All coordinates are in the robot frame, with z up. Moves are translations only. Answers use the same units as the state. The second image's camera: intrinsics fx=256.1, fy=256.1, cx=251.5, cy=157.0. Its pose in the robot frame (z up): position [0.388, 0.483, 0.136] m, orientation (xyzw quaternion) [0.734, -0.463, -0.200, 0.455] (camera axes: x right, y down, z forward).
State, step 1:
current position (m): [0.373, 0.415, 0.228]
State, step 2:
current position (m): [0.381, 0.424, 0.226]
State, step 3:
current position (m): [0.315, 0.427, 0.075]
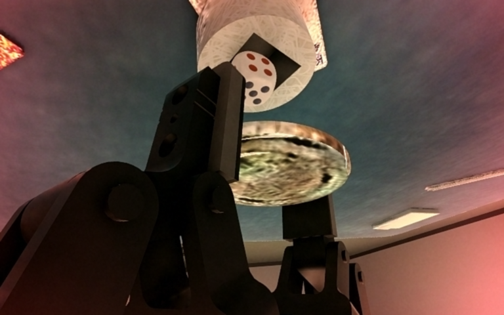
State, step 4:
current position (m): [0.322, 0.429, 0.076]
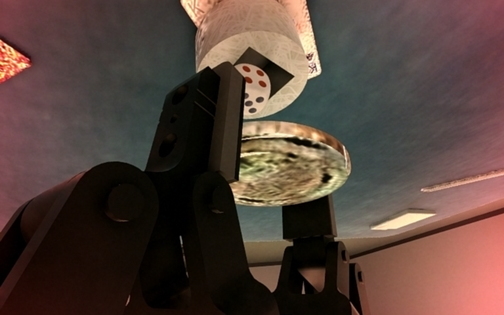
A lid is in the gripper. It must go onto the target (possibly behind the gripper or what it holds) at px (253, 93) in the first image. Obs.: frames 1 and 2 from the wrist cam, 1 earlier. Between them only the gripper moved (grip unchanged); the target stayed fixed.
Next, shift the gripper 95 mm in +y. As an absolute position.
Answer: [0.322, 0.524, 0.076]

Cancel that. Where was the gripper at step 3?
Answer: [0.315, 0.427, 0.075]

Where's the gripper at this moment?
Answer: [0.322, 0.429, 0.076]
